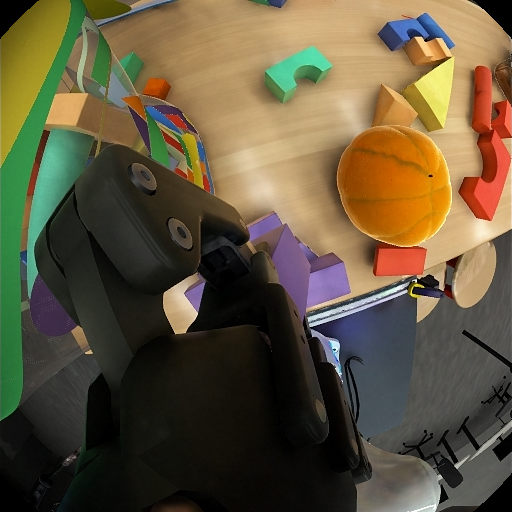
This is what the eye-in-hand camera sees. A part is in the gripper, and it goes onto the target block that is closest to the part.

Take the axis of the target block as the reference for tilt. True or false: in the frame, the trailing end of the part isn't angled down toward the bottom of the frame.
False

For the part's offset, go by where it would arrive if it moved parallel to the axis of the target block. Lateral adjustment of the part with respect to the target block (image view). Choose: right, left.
Left

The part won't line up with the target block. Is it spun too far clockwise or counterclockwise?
It's spun 2° too far counterclockwise.

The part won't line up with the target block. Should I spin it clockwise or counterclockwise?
Spin it 2° clockwise.

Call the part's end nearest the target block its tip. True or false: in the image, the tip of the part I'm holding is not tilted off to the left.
True
